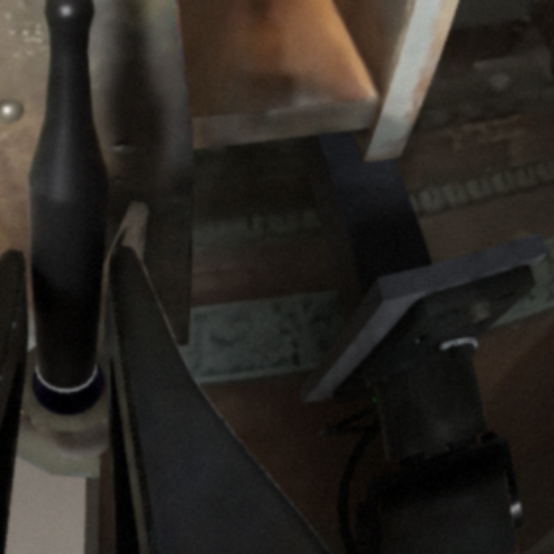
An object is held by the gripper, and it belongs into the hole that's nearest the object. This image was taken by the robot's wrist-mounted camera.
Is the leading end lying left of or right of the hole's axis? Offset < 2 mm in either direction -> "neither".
neither
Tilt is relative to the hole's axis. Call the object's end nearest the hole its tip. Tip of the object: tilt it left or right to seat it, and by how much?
Right by 4°
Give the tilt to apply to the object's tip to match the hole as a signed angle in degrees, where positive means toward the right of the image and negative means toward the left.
+4°
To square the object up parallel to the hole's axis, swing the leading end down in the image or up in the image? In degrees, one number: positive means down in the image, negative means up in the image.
-16
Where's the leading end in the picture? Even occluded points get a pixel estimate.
[66, 373]
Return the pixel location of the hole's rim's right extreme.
[101, 381]
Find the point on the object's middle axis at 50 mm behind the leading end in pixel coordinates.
[67, 214]
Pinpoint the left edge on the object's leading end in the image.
[38, 372]
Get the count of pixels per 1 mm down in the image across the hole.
3.8
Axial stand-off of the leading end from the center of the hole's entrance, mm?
Unclear when looking along the axis: about 5 to 21 mm. A side view would help.
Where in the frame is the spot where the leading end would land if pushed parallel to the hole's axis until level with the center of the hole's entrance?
[69, 384]
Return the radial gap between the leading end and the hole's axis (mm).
0.6 mm
